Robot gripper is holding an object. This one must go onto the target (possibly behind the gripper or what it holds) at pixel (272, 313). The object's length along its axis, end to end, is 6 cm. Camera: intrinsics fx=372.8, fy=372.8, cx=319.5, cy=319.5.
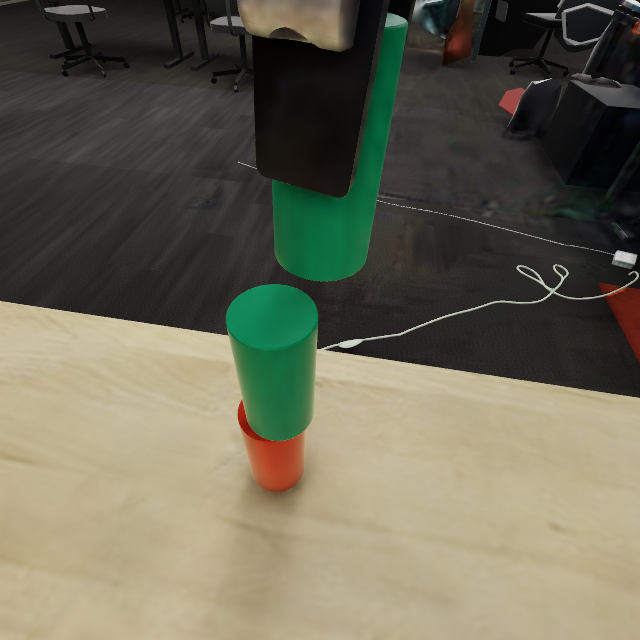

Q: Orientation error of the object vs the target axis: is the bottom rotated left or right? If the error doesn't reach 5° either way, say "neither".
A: neither
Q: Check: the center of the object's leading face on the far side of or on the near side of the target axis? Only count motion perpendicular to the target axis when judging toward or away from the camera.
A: far side
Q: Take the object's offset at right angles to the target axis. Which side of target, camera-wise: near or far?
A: Far.
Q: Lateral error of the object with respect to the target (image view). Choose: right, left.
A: Right
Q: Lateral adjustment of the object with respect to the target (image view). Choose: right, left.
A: Left
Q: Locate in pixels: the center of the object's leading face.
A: [320, 252]
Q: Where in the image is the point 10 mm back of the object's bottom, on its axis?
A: [322, 225]
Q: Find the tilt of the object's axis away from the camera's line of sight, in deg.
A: 54
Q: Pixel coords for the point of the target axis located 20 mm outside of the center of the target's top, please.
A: [267, 263]
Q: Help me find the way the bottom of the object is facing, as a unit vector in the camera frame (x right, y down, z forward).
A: [-0.06, 0.69, 0.72]
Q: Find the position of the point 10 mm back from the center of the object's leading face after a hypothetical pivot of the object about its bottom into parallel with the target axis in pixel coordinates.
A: [321, 225]
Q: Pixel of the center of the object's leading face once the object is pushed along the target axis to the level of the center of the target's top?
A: [319, 284]
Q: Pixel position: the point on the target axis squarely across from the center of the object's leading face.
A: [269, 281]
